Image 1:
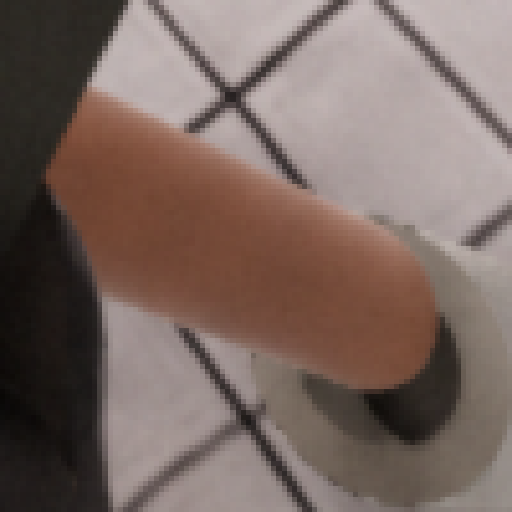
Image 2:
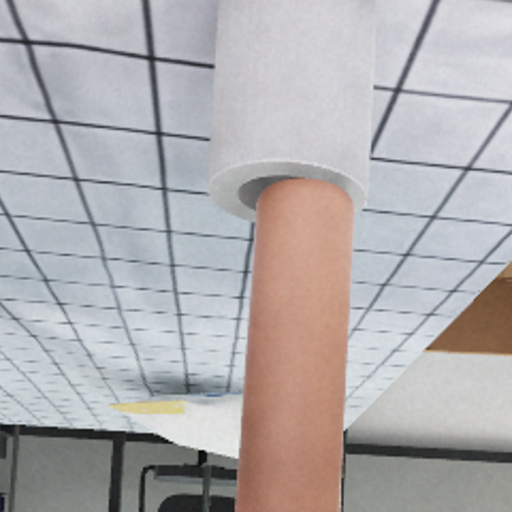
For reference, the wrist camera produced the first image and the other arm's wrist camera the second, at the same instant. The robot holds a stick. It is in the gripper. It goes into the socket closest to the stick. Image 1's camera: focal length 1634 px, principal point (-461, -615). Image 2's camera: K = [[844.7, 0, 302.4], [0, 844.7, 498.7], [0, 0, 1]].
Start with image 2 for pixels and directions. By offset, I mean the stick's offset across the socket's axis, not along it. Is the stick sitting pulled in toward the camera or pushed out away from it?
Pulled in toward the camera, 5.0 mm.
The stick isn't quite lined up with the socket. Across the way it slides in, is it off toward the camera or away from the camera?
toward
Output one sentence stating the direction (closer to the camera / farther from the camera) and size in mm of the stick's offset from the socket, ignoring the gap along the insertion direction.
The stick is 5.0 mm closer to the camera.
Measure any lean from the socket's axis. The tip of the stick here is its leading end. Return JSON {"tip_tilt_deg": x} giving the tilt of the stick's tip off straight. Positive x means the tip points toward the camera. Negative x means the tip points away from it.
{"tip_tilt_deg": -6}
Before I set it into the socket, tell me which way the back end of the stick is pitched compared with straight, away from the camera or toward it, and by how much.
Toward the camera by 6°
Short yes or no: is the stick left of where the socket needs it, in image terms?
No
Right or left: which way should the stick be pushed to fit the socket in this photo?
It should be pushed to the left.
